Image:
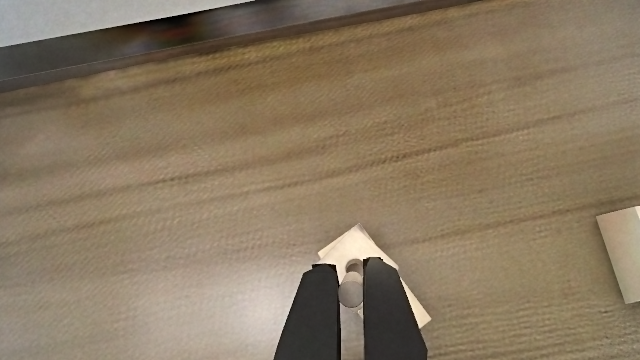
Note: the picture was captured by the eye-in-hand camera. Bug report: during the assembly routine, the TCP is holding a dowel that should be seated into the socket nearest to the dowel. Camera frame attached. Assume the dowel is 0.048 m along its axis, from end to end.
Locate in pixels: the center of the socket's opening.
[355, 268]
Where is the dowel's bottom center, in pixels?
[352, 281]
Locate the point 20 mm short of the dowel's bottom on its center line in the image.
[352, 286]
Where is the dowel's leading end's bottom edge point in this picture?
[353, 292]
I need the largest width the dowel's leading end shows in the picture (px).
21
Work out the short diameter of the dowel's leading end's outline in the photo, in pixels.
20
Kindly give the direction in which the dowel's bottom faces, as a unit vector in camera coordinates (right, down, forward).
[0.10, 0.17, 0.98]
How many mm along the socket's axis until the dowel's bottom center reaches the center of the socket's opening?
Can't tell exactly when looking along the axis: roughly 0 to 13 mm. A look from the side would settle it.
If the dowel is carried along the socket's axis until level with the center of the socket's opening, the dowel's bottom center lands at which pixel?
[352, 282]
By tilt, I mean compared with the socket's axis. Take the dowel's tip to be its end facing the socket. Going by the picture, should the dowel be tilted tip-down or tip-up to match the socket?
tip-down
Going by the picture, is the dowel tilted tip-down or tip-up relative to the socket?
tip-up
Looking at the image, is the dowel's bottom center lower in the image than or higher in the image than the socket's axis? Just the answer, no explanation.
lower
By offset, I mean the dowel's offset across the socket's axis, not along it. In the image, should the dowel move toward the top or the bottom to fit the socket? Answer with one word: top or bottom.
top
